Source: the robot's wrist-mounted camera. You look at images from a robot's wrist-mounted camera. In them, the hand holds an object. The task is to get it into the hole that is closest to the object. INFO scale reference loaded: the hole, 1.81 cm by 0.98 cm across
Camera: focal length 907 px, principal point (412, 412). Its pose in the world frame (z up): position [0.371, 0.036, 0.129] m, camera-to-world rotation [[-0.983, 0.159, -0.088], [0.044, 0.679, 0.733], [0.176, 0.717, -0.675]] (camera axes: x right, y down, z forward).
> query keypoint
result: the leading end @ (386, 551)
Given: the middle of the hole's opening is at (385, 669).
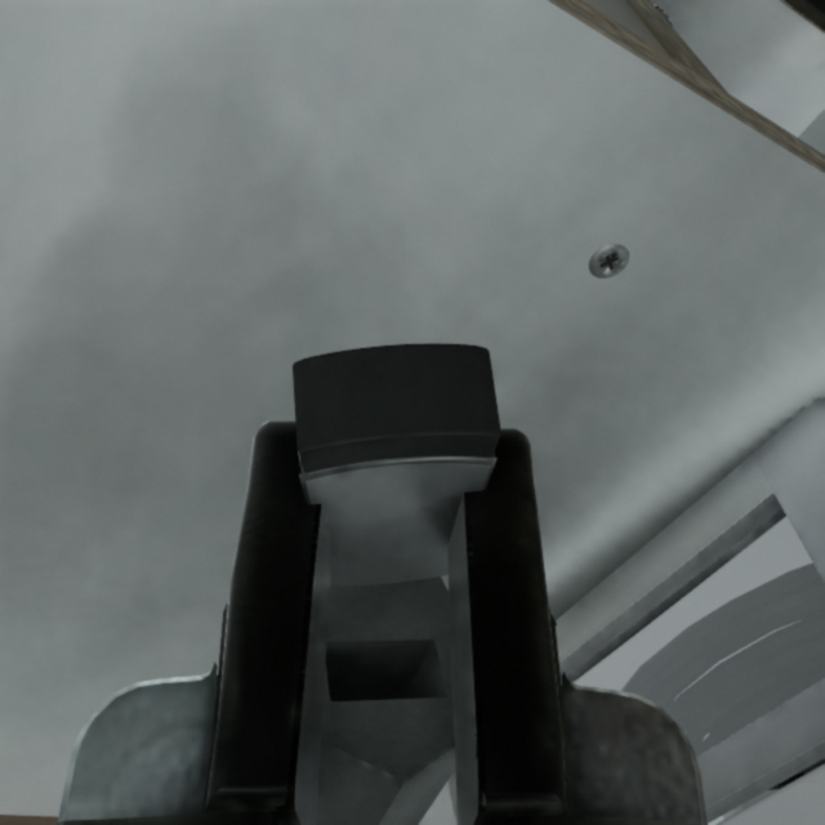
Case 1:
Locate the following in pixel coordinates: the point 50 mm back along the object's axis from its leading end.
(394, 415)
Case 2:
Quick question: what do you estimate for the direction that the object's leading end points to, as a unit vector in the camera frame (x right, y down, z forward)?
[-0.04, 0.38, 0.93]
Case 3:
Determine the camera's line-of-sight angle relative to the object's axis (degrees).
13 deg
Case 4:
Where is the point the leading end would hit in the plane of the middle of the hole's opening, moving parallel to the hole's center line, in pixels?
(351, 638)
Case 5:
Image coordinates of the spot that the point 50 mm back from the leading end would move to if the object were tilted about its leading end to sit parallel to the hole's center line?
(506, 256)
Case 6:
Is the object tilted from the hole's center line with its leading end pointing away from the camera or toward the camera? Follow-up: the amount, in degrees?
away, 27 deg
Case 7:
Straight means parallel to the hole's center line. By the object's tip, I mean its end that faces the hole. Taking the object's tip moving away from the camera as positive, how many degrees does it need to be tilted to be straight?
-27°
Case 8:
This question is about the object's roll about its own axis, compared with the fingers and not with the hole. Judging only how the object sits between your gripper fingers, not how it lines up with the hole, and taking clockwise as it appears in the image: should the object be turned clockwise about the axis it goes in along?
Yes
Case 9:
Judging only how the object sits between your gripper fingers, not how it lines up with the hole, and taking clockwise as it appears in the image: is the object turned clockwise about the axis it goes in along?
No
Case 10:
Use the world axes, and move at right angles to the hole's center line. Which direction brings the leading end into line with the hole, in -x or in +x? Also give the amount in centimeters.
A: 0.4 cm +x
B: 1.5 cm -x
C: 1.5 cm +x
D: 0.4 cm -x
D
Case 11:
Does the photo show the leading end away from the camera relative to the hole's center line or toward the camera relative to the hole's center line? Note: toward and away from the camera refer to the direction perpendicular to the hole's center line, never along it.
away
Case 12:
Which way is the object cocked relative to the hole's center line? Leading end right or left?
right
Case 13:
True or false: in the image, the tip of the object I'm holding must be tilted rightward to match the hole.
False
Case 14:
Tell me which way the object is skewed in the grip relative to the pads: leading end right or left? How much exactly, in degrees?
0 deg
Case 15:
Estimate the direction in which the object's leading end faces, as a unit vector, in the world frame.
[0.02, 0.93, -0.36]
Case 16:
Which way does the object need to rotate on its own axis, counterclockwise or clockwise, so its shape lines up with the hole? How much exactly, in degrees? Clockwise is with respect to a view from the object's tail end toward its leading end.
counterclockwise, 1 deg
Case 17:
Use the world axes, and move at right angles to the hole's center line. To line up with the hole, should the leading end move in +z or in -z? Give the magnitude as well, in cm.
+z, 0.5 cm
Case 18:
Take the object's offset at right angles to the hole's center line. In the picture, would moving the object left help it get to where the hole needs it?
No
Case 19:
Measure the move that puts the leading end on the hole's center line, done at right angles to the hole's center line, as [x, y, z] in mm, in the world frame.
[-4.3, 1.4, 5.4]
